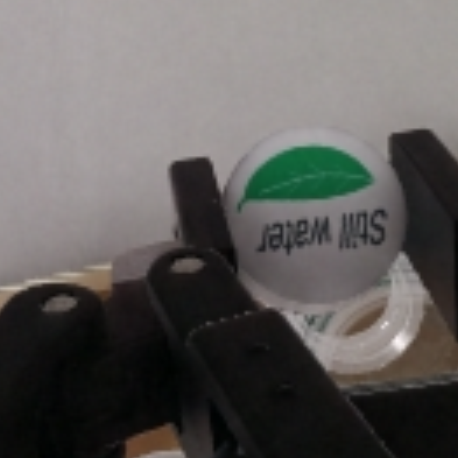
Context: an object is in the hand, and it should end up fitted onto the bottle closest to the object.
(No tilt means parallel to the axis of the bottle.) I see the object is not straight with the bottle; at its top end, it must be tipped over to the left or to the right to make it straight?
It must be tipped to the left.
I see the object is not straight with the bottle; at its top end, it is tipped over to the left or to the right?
It is tipped to the right.
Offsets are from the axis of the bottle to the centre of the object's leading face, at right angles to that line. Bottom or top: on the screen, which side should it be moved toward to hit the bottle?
bottom
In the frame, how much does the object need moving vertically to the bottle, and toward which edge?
4 mm, toward the bottom edge
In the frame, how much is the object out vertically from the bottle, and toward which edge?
4 mm, toward the top edge
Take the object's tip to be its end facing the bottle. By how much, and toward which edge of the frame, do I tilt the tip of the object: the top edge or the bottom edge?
6° toward the bottom edge
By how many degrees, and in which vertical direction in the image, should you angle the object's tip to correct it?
6° down
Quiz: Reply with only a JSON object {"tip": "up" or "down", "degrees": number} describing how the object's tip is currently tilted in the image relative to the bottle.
{"tip": "up", "degrees": 6}
